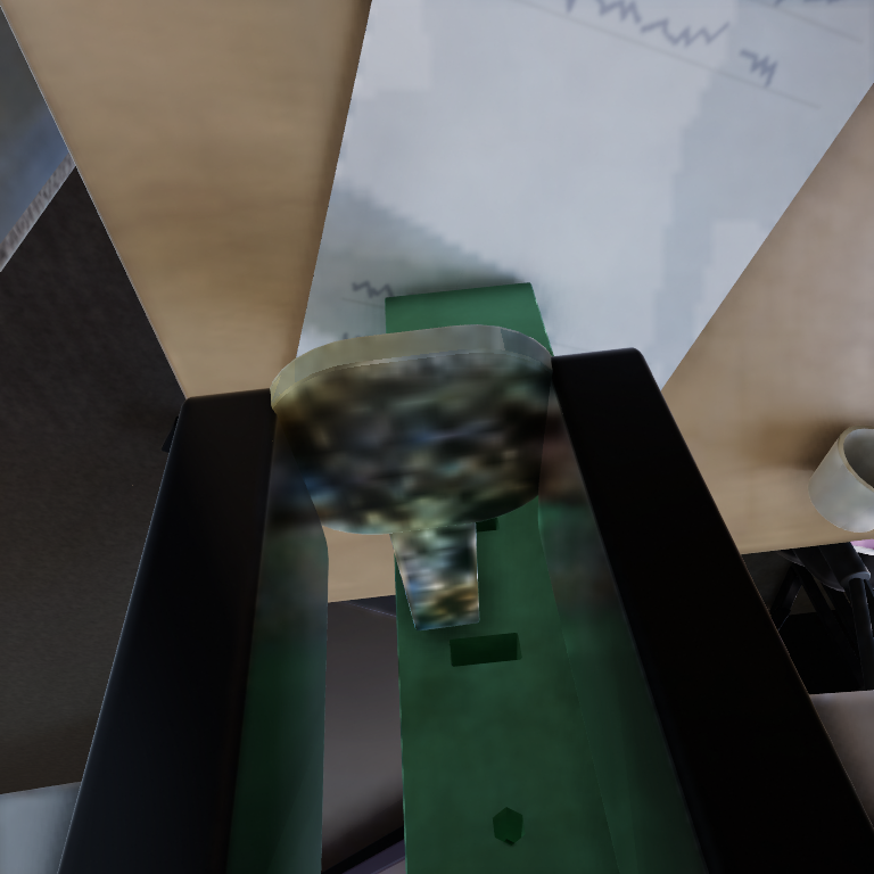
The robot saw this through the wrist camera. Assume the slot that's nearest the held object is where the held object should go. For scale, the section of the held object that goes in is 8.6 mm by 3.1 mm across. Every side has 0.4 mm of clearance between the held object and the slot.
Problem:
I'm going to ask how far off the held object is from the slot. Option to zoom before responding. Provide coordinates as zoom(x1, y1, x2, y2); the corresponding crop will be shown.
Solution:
zoom(320, 420, 630, 730)
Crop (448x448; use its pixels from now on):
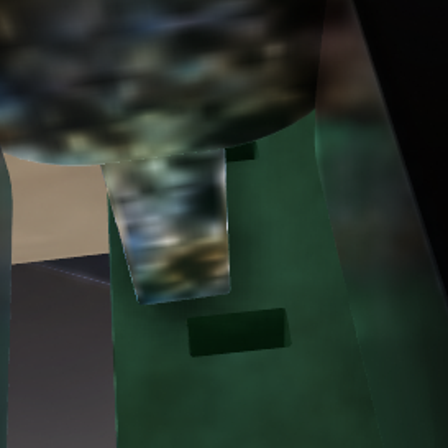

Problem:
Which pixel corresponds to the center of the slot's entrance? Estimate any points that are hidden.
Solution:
[238, 332]

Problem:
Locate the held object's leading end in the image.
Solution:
[182, 283]

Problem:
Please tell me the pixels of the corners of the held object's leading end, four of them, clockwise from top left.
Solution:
[135, 273], [226, 261], [231, 294], [138, 306]

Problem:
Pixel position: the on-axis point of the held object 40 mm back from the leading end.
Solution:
[150, 47]

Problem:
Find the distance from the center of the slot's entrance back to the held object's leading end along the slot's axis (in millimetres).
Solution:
4 mm

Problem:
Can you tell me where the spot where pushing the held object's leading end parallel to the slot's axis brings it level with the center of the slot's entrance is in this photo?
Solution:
[185, 304]

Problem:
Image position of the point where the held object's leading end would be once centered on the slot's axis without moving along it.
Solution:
[237, 311]

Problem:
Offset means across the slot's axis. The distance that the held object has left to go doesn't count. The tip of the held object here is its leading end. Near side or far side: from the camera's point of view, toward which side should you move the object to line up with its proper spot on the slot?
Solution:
Near side

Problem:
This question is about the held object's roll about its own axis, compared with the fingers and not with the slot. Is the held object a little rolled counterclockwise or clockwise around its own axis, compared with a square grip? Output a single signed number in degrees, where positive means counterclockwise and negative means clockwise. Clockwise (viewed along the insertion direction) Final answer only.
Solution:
1

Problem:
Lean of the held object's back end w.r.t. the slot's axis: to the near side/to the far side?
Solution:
Near side

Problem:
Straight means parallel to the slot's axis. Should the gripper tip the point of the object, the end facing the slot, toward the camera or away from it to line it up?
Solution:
Toward the camera

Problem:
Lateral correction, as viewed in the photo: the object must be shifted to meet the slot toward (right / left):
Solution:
Right

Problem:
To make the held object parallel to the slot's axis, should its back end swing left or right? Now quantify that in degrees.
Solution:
0°
